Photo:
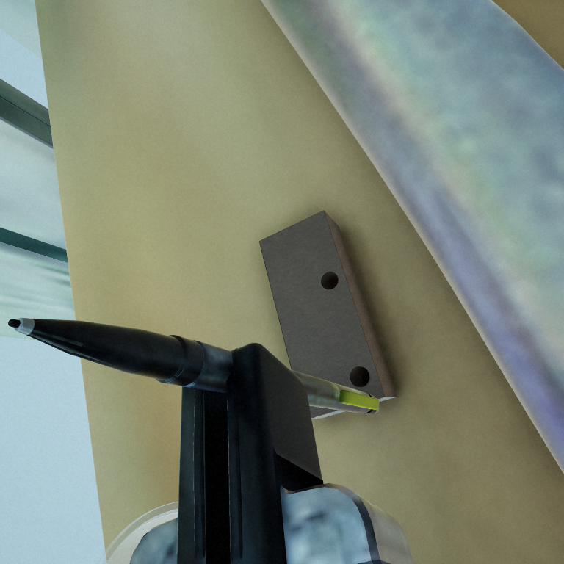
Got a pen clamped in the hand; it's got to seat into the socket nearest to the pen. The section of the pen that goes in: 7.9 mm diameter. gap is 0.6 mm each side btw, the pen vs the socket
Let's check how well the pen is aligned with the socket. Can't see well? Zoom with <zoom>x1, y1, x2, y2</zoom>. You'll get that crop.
<zoom>320, 330, 460, 470</zoom>
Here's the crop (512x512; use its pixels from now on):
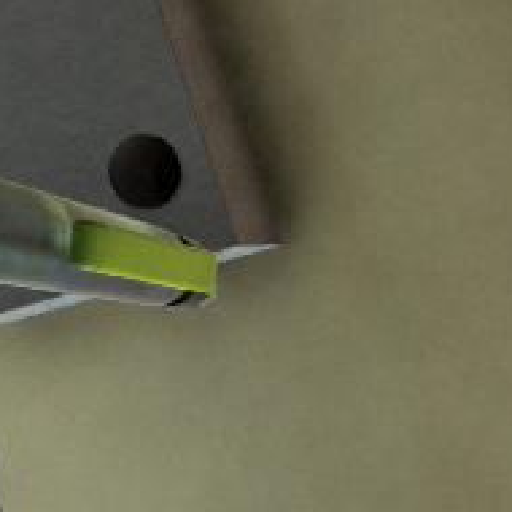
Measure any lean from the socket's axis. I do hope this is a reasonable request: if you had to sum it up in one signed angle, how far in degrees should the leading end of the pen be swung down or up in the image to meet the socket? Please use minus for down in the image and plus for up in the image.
+5°
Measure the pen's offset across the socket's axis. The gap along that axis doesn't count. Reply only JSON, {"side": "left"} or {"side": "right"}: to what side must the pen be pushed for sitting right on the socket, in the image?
{"side": "left"}
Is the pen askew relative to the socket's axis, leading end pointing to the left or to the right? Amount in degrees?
1° right
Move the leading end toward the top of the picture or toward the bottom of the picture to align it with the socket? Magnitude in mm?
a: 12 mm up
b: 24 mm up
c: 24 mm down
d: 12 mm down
a
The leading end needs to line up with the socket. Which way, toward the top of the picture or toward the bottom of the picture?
up
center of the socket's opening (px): [144, 171]
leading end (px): [195, 276]
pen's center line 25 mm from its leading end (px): [127, 260]
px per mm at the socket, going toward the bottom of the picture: 8.4
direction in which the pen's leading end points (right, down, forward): [0.45, 0.31, 0.84]
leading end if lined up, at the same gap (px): [123, 168]
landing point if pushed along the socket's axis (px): [213, 274]
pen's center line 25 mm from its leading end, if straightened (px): [130, 282]
